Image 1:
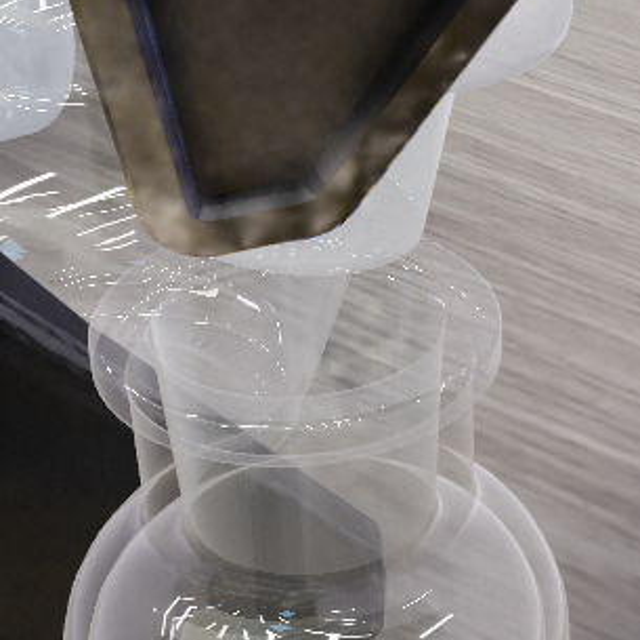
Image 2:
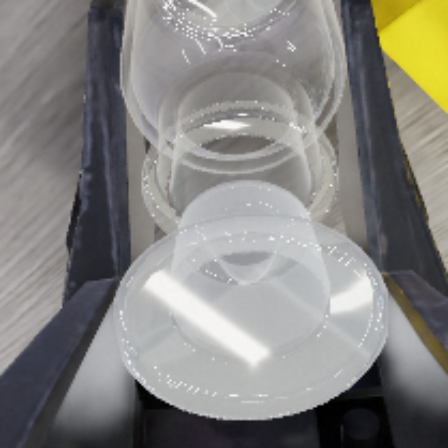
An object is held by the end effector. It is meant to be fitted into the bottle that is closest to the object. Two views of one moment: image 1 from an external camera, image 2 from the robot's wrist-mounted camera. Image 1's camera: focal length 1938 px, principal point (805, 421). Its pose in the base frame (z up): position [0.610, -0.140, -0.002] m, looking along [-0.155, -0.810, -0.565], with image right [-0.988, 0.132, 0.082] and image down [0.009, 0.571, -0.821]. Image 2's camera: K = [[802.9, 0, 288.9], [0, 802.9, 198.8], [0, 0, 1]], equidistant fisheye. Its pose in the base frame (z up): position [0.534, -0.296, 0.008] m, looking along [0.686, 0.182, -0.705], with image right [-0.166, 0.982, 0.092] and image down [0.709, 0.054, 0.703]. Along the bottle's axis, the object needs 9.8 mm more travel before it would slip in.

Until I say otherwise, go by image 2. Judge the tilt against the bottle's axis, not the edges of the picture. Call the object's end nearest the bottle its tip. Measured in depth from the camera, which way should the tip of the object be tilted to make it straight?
Toward the camera
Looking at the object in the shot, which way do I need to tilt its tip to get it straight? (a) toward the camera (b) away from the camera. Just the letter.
a
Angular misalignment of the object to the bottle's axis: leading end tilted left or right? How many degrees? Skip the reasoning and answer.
0°
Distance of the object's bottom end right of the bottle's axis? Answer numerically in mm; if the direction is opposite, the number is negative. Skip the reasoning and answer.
0
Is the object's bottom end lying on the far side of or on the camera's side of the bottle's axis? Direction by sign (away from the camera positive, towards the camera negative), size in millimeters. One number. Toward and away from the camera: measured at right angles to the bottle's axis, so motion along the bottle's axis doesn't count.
0
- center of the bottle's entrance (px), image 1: (297, 312)
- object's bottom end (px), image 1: (288, 207)
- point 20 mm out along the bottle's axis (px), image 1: (279, 88)
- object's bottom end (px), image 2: (245, 235)
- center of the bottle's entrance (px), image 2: (240, 191)
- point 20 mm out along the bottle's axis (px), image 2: (247, 285)
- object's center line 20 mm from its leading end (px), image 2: (251, 325)
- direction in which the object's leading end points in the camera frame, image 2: [-0.09, -0.59, 0.80]
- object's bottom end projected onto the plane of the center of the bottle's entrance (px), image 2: (241, 192)
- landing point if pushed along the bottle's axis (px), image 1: (296, 313)
